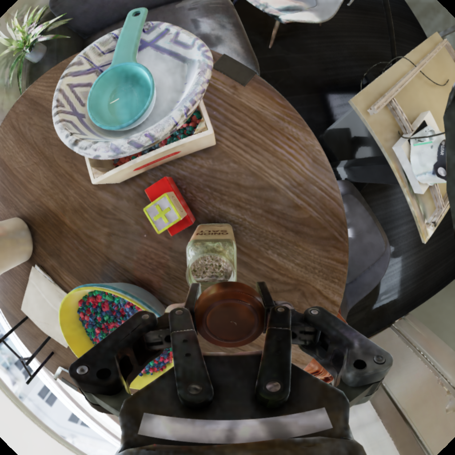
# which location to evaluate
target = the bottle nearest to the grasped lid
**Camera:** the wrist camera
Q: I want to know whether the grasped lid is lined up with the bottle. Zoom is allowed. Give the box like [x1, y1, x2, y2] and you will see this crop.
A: [160, 220, 310, 370]
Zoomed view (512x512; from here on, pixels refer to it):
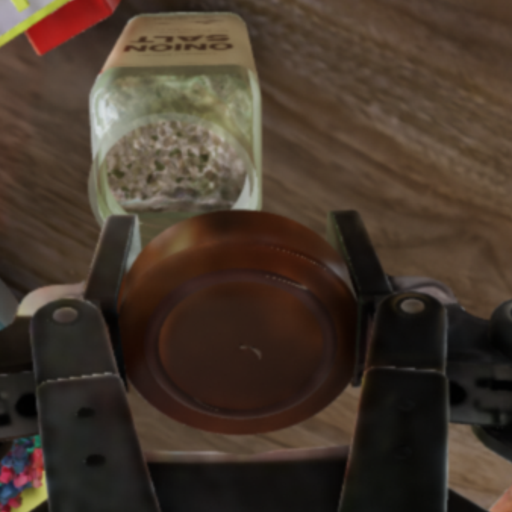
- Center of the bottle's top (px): [172, 192]
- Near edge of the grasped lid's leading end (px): [243, 207]
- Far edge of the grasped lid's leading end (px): [235, 400]
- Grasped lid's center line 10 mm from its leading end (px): [240, 342]
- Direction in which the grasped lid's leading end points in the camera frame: [-0.02, -0.20, 0.98]
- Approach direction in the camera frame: [-0.02, -0.21, 0.98]
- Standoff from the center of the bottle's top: 32 mm
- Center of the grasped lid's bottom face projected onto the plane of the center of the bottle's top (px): [234, 234]
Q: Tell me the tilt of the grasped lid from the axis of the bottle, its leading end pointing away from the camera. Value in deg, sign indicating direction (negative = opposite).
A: 1
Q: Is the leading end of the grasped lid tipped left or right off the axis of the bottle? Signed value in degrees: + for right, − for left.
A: 1
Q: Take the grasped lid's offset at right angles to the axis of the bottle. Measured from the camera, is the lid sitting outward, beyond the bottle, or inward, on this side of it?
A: Outward
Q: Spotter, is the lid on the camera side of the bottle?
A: No
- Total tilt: 1 deg
